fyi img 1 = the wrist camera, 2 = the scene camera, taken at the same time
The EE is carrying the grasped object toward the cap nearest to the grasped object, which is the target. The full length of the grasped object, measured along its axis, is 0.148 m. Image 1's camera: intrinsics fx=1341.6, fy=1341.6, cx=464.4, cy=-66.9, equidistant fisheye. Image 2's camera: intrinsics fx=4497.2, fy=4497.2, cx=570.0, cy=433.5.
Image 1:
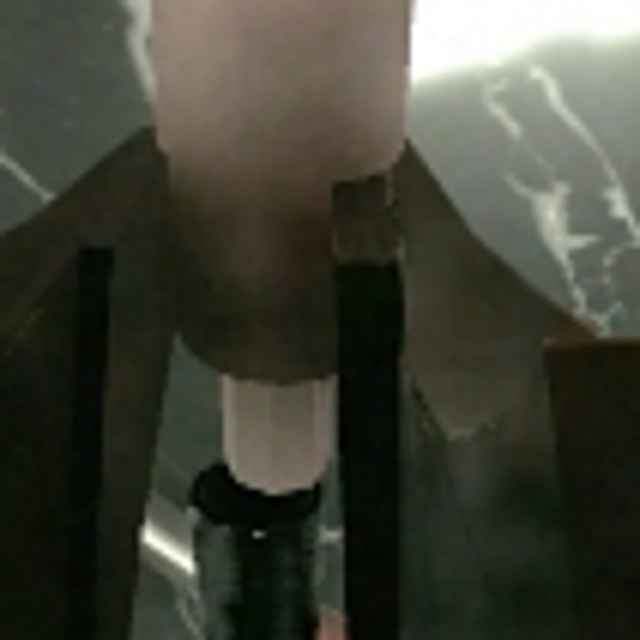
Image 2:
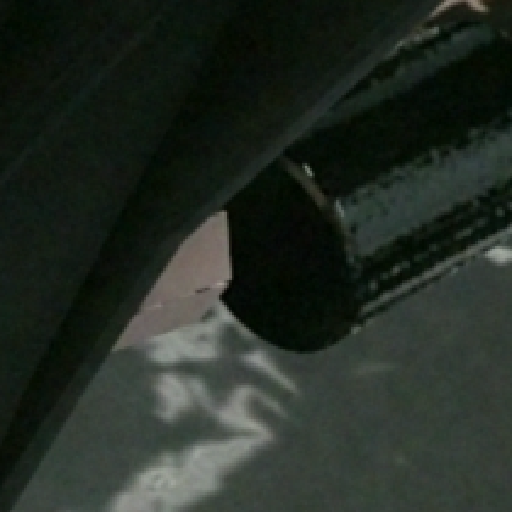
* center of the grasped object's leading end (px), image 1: (276, 456)
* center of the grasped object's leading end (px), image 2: (165, 235)
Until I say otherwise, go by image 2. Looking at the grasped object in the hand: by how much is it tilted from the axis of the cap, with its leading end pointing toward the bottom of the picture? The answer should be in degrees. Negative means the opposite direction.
7
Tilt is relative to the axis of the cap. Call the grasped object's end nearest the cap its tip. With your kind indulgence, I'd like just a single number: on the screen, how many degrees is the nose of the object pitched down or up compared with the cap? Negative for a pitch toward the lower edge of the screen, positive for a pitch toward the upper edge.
-7°
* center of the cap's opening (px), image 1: (256, 491)
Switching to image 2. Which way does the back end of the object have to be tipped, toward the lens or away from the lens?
Away from the lens
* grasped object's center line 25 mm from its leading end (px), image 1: (276, 305)
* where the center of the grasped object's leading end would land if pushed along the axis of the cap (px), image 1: (277, 506)
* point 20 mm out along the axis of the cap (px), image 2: (69, 353)
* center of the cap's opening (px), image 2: (267, 244)
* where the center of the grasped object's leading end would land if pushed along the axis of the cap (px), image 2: (243, 193)
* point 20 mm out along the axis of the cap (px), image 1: (255, 363)
